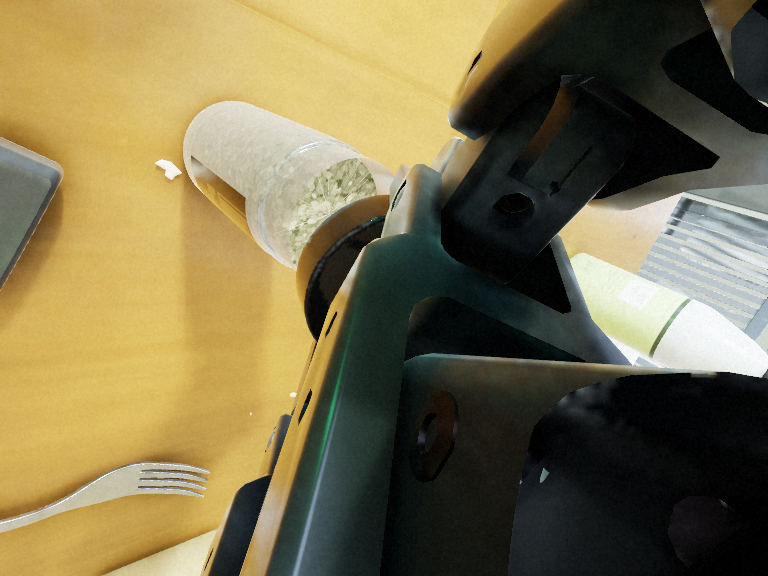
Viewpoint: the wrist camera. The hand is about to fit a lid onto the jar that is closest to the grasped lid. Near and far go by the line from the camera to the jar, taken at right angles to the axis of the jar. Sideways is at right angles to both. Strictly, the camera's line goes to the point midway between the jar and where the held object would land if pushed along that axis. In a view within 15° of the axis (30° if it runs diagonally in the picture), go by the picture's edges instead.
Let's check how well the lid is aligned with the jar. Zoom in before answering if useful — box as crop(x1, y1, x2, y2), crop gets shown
crop(190, 100, 500, 410)
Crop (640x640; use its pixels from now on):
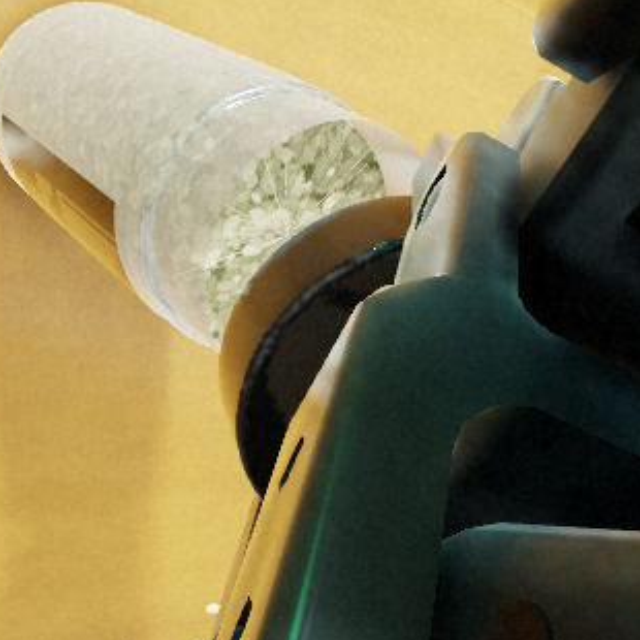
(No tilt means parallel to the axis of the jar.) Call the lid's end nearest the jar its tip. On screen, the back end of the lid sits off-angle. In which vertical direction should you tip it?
Up
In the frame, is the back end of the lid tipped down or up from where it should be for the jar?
down
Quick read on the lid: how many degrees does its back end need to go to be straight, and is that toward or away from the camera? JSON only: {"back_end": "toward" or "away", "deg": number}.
{"back_end": "away", "deg": 14}
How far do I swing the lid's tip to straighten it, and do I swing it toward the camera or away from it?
14°, toward the camera
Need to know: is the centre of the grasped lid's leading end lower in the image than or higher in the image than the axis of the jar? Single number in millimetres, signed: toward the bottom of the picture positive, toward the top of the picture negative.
6.4
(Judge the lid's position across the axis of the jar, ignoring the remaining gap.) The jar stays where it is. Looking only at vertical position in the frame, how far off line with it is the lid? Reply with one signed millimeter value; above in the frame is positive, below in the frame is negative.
-6.4 mm
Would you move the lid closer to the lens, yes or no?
Yes
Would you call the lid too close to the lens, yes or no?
No
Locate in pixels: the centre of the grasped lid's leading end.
[388, 358]
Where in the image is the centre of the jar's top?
[288, 235]
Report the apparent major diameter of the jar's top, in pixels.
250
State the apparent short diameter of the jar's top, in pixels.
202
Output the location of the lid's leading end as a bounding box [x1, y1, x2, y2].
[218, 194, 540, 493]
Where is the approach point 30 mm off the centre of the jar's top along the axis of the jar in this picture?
[415, 316]
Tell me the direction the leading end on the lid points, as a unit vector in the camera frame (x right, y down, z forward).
[-0.34, -0.52, 0.78]
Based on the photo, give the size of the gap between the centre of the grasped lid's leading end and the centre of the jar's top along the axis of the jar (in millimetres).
25.6
